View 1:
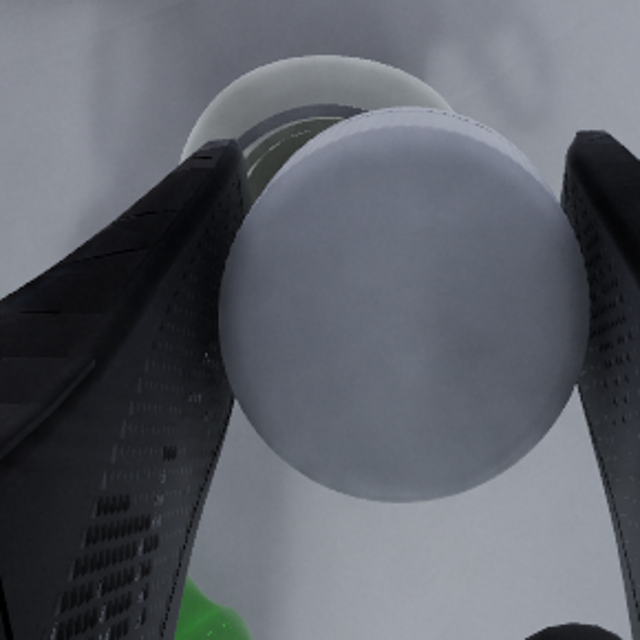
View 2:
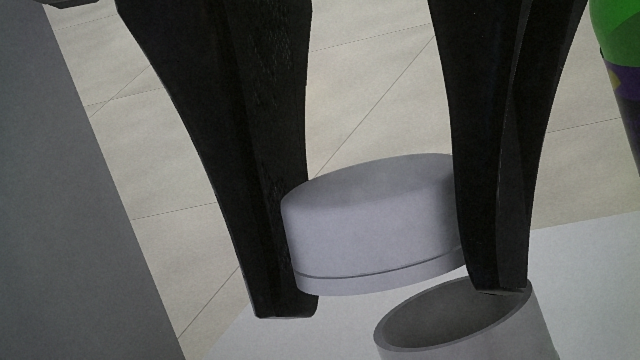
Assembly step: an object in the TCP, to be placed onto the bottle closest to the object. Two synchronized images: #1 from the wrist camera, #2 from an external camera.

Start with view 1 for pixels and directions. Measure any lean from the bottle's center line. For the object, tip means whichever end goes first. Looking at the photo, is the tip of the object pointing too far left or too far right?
It's pointing too far right.

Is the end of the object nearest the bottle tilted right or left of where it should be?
right

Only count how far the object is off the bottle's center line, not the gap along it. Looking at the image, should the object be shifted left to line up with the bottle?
Yes

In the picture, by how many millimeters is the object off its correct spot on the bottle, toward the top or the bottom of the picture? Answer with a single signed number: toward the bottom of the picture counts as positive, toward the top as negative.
+3.3 mm

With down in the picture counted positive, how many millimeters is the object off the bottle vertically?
3.3 mm

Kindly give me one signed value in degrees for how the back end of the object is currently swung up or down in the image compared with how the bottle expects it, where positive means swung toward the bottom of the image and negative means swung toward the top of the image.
+7°

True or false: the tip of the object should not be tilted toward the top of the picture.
True
